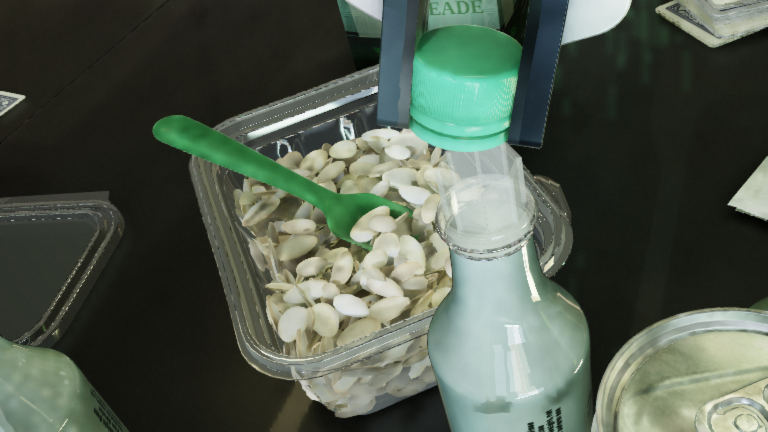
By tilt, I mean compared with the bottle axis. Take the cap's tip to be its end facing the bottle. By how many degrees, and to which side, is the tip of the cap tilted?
14° to the left
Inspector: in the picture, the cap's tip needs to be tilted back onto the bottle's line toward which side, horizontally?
Right
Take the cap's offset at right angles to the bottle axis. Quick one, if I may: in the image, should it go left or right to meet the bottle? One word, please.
right
